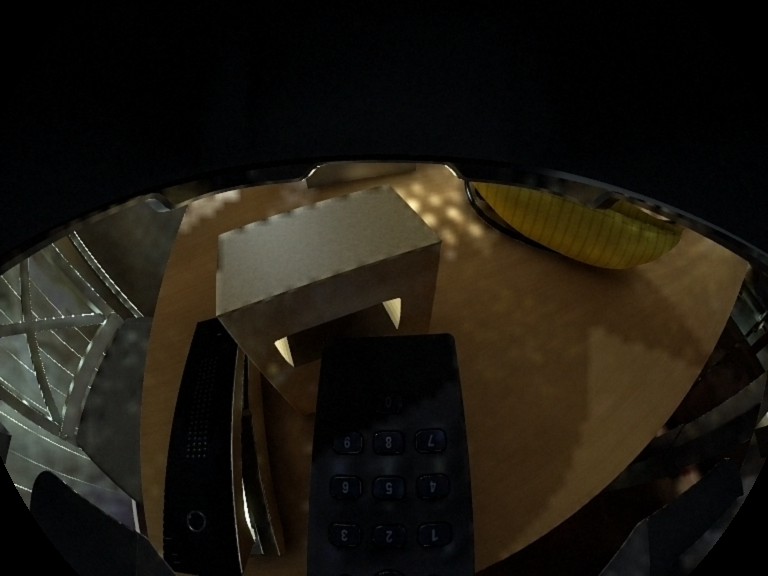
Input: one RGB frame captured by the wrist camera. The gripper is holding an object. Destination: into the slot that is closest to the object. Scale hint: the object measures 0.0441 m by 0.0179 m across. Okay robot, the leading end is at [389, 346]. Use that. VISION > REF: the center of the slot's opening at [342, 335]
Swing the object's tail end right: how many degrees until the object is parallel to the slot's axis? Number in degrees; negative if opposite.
23

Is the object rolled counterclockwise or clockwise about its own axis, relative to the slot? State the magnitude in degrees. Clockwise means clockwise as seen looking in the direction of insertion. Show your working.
Across its leading end, its midline runs from [329, 348] to [450, 343]
Matched to the slot, that would run from [328, 346] to [450, 344]
So it's rolled about 2° counterclockwise
So: Counterclockwise, 2 degrees

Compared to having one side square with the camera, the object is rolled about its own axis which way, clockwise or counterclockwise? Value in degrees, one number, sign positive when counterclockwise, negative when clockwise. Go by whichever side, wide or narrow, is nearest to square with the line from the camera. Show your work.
Across its leading end, its midline runs from [329, 348] to [450, 343]
Square to the camera, that would run from [328, 346] to [449, 344]
So it's rolled about 3° counterclockwise
So: 3

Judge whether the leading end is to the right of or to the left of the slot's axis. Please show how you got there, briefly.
Leading end at [389, 346], slot at [342, 335]
Gap along the axis ≈ 12.6 mm
Pushed straight in, it lands at [375, 320]
Its miss has a component of 36.6 px right
Scale that way ≈ 2.65 px/mm
Offset = 36.6 / 2.65 = 13.8 mm
So: Right

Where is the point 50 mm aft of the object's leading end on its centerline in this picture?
[390, 492]

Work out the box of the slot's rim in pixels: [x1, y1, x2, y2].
[272, 295, 400, 368]

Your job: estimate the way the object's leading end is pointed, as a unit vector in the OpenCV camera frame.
[0.00, -0.77, 0.64]

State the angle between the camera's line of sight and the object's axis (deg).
62 degrees

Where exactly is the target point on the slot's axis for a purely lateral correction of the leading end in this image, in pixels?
[353, 362]
